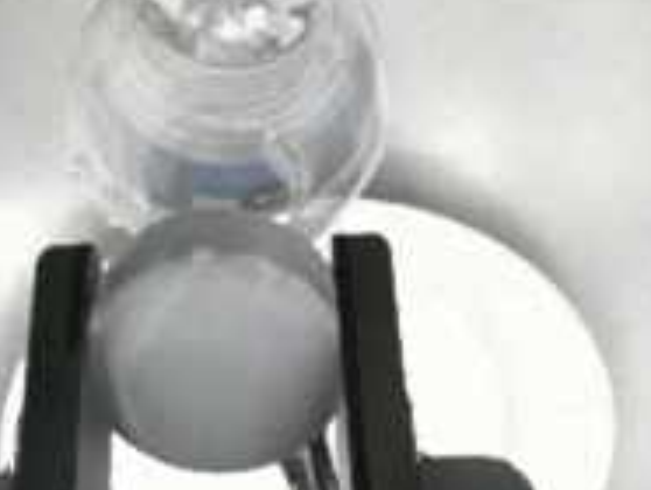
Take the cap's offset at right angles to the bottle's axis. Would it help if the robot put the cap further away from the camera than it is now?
Yes

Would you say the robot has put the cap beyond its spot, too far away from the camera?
No

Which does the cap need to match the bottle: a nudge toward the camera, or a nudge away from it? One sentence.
It needs a nudge away from the camera.
